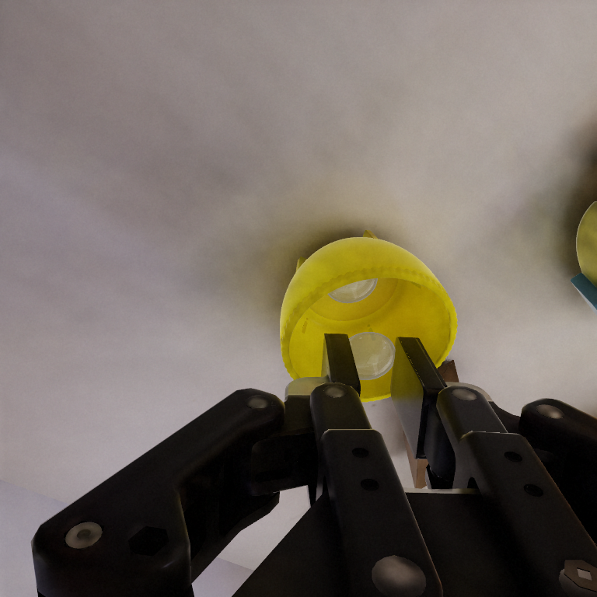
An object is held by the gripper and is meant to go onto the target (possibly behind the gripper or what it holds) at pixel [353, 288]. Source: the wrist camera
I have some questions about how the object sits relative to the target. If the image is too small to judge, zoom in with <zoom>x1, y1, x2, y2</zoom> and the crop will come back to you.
<zoom>260, 240, 410, 390</zoom>
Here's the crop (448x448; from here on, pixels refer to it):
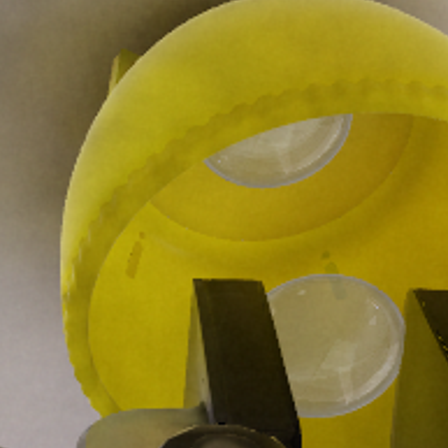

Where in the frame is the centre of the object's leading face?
[317, 330]

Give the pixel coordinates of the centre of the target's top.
[280, 143]

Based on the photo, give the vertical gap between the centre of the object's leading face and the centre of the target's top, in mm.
23 mm

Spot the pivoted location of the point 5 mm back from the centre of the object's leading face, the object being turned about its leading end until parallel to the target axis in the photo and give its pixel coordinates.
[327, 361]

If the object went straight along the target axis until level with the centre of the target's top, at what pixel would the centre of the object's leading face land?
[275, 198]

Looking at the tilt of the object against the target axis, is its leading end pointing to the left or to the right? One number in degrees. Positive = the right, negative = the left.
6

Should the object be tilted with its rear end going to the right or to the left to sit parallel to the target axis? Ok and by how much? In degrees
Right, 6°

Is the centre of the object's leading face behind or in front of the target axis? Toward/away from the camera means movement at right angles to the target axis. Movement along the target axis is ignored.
Behind

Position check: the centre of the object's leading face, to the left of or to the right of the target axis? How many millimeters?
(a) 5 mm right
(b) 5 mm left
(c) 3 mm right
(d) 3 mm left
d

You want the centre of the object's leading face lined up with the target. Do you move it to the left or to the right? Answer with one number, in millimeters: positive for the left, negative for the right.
-3
